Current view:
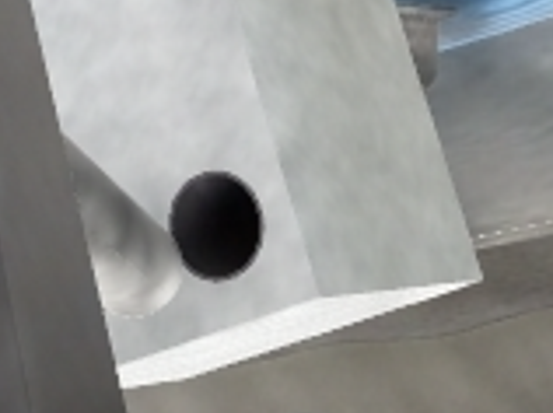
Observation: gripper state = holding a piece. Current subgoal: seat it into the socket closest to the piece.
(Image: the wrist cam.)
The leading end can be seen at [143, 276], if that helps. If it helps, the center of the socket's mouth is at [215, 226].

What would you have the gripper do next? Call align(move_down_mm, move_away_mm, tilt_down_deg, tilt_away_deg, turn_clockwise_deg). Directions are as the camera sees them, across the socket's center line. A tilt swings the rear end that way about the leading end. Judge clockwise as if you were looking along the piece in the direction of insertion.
align(-4.7, 3.4, 22, 13, 0)
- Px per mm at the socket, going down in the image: 9.1
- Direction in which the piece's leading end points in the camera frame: [0.48, 0.40, 0.78]

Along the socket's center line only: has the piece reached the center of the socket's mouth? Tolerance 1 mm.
No
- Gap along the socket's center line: 18.6 mm
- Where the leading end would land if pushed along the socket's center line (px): [245, 267]
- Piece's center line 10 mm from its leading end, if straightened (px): [82, 281]
